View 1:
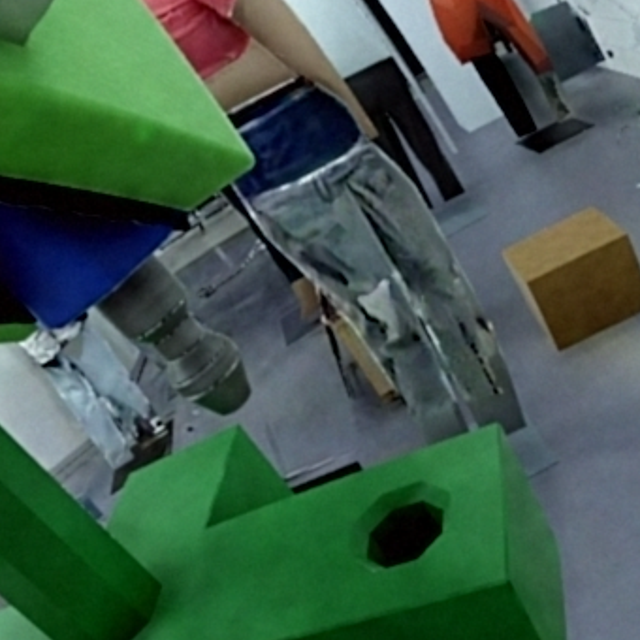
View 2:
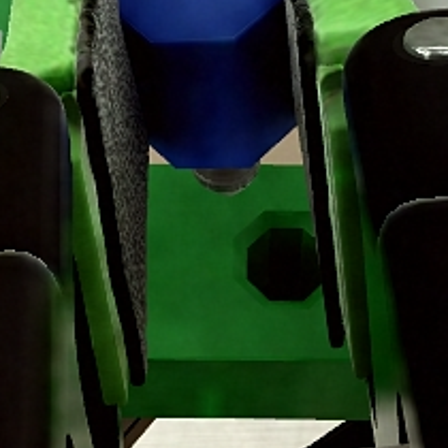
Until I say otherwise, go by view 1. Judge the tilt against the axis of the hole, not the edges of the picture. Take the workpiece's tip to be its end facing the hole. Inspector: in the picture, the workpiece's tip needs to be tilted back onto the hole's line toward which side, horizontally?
Left
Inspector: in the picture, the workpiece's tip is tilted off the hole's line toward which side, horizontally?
Right
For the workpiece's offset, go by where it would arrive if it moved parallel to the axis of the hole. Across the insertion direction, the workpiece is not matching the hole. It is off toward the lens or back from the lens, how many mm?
Back from the lens, 2.4 mm.
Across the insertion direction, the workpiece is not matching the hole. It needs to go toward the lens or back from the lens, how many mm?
Toward the lens, 2.4 mm.
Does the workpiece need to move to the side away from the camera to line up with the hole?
No
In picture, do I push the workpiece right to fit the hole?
Yes
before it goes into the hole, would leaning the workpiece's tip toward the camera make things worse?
yes
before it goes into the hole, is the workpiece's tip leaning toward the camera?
yes
